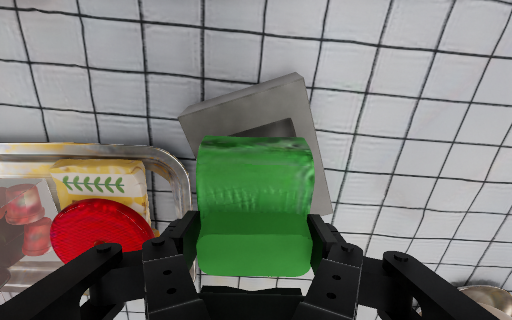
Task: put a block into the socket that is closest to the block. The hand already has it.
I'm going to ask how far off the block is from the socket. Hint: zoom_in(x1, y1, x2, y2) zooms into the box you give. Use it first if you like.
zoom_in(110, 30, 370, 290)
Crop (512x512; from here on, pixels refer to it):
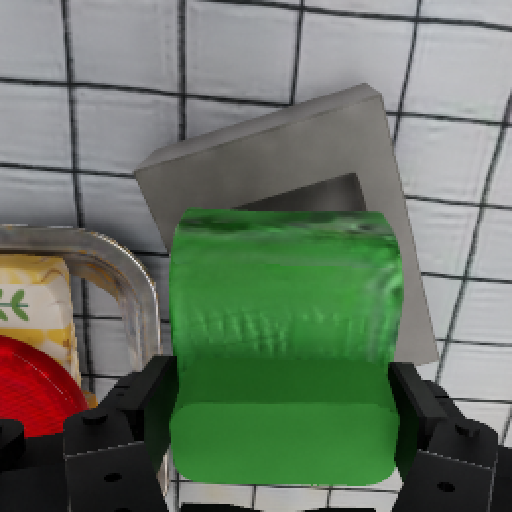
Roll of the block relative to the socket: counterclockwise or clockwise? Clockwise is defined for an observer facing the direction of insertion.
clockwise
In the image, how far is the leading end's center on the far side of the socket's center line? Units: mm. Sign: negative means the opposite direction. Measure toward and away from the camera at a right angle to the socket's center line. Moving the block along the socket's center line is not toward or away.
-7
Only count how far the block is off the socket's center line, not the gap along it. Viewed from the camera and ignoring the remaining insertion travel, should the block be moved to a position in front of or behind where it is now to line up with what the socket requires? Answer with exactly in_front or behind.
behind
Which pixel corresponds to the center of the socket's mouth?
(297, 269)
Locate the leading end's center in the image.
(282, 295)
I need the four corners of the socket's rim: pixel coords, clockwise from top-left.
(192, 219), (357, 170), (393, 314), (246, 352)
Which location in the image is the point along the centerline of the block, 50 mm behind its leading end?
(280, 386)
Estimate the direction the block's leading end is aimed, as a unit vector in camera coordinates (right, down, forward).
[0.00, -0.40, 0.92]
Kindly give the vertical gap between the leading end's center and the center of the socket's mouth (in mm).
35 mm
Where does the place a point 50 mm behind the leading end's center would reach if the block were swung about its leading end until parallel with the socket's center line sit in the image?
(282, 388)
